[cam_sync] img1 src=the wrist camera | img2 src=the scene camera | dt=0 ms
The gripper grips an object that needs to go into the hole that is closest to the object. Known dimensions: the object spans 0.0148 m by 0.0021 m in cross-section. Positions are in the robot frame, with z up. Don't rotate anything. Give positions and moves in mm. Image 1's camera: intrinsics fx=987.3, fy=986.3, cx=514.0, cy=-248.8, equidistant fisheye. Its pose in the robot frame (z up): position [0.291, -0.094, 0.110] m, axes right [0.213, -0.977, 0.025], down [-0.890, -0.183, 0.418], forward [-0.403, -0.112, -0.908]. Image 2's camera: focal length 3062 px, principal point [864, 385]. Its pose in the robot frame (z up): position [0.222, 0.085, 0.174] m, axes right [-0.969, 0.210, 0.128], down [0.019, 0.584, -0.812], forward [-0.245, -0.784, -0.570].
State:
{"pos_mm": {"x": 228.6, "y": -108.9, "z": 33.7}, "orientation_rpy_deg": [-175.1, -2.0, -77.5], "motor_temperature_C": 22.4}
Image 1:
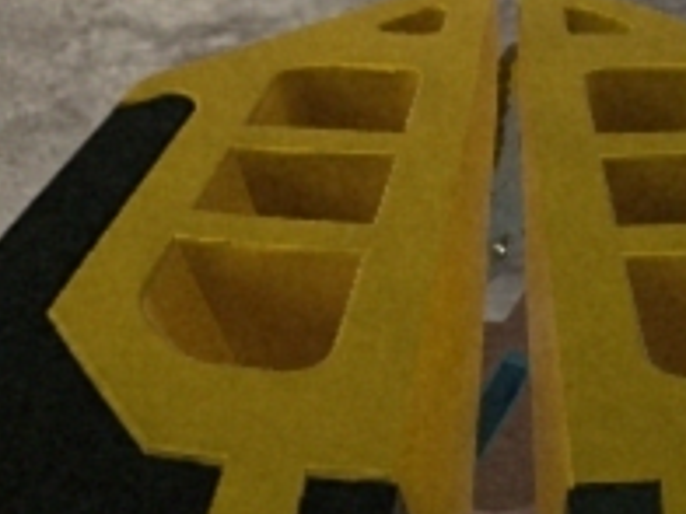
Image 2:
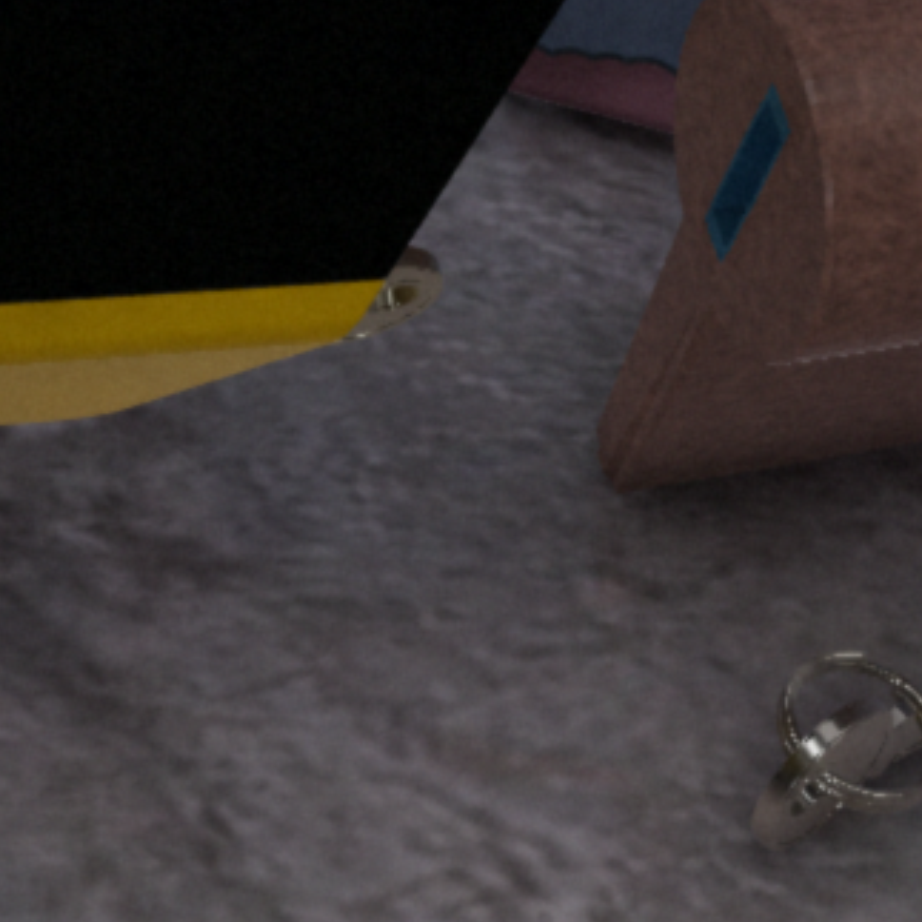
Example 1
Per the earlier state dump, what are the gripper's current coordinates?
{"x": 228.6, "y": -108.9, "z": 33.7}
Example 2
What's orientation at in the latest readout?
[-175.1, -2.0, -77.5]
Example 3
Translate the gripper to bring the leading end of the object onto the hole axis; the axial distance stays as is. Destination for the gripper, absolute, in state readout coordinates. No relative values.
{"x": 228.5, "y": -108.3, "z": 39.4}
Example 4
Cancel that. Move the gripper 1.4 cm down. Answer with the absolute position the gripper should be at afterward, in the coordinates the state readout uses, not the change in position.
{"x": 228.6, "y": -108.9, "z": 19.7}
